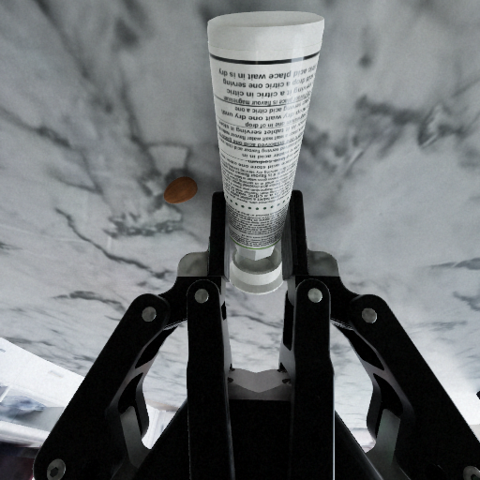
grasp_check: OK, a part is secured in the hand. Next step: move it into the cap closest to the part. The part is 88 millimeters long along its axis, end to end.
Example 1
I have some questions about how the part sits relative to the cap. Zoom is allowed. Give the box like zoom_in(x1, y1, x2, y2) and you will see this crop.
zoom_in(120, 80, 380, 340)
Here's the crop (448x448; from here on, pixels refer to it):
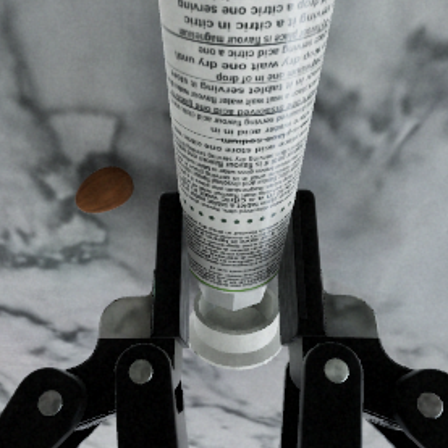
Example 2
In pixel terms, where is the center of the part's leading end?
x=232, y=280
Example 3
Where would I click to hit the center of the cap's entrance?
x=235, y=303
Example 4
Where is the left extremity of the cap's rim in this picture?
x=198, y=302
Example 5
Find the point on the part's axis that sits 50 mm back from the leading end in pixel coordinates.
x=239, y=141
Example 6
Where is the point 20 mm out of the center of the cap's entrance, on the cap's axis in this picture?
x=237, y=254
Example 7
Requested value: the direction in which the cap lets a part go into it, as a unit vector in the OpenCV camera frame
[0.03, 0.79, 0.61]
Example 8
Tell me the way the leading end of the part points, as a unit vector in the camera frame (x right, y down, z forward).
[0.03, 0.63, 0.78]
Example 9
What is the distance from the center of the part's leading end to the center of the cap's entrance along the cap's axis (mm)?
7.7 mm
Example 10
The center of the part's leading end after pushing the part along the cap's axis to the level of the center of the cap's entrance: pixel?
x=232, y=298
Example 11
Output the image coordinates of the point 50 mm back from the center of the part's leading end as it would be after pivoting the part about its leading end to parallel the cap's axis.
x=236, y=121
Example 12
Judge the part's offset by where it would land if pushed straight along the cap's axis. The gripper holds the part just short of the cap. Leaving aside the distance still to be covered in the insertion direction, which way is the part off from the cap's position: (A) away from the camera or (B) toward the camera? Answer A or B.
A
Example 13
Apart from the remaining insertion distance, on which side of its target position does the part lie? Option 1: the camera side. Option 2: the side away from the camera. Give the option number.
2
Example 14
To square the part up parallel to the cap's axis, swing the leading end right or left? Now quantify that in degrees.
right, 1°
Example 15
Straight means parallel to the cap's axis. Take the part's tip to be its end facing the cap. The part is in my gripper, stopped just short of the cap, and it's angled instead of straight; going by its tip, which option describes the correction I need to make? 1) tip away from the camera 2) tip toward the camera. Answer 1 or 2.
2
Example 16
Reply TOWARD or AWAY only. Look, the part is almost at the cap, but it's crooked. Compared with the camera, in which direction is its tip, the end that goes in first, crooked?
AWAY
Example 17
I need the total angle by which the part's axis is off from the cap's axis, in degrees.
13°
